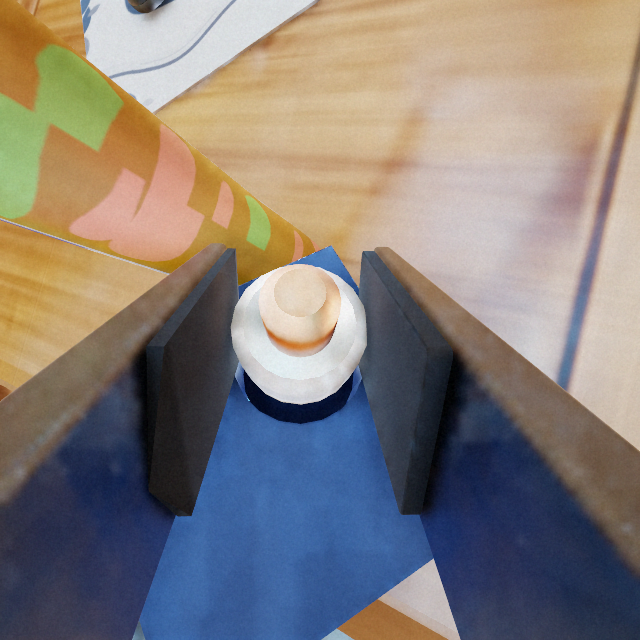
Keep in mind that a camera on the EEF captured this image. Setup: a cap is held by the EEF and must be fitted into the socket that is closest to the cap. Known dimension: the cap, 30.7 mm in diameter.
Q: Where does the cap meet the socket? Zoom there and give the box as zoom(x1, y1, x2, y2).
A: zoom(190, 250, 450, 510)
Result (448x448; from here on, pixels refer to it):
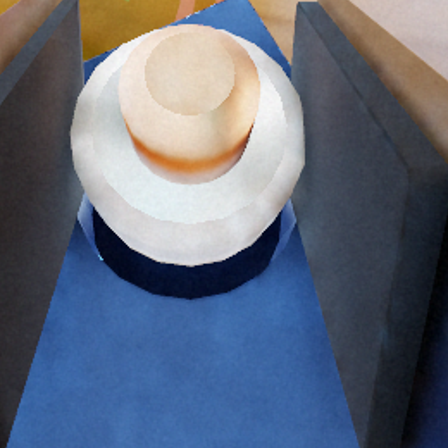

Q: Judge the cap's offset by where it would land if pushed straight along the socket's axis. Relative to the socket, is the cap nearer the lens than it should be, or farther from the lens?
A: Farther

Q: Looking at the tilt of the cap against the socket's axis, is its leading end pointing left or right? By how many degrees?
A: 1° right

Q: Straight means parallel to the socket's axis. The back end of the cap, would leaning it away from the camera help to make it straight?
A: Yes

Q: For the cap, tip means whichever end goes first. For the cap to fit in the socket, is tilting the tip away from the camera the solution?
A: No
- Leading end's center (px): (190, 165)
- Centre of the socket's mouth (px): (189, 182)
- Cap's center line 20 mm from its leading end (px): (190, 123)
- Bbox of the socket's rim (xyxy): [75, 80, 300, 297]
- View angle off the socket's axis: 16°
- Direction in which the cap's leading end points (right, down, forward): [-0.05, 0.33, 0.94]
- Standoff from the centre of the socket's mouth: 3.9 mm
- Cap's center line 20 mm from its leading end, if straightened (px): (192, 117)
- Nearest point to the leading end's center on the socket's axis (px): (189, 175)
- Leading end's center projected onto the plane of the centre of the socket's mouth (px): (189, 172)
